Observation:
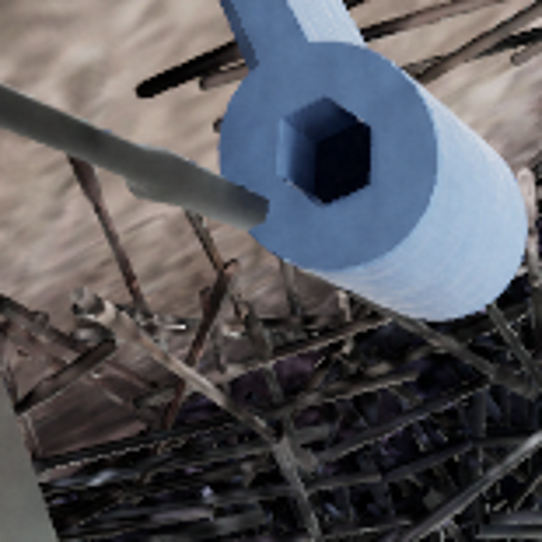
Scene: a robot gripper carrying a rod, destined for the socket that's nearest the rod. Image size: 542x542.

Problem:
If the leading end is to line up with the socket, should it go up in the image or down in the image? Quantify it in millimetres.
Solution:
Up, 7.8 mm
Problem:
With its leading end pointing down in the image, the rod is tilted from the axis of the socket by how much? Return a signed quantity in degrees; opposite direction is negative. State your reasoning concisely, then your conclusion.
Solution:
Leading end at (255, 213)
30 mm back along its center line: (108, 149)
If it were straight, that would be at (109, 140)
The difference has a component of 8.7 px down in the image
At about 13.65 px/mm, that's 8.7 / 13.65 = 0.6 mm
Its tail end leans asin(0.6 / 30) = 1° that way, so its leading end points up in the image
Answer: -1
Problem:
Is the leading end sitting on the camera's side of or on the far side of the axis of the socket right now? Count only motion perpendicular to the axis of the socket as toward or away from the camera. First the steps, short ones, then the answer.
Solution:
Leading end at (255, 213), socket at (323, 151)
Gap along the axis ≈ 2.3 mm
Pushed straight in, it lands at (264, 217)
Its miss has a component of 24.1 px away from the camera
Scale that way ≈ 11.11 px/mm
Offset = 24.1 / 11.11 = 2.2 mm
Answer: Far side
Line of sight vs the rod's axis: 22°
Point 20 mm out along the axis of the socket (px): (241, 98)
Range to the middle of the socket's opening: 14.4 cm
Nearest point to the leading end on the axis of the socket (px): (315, 145)
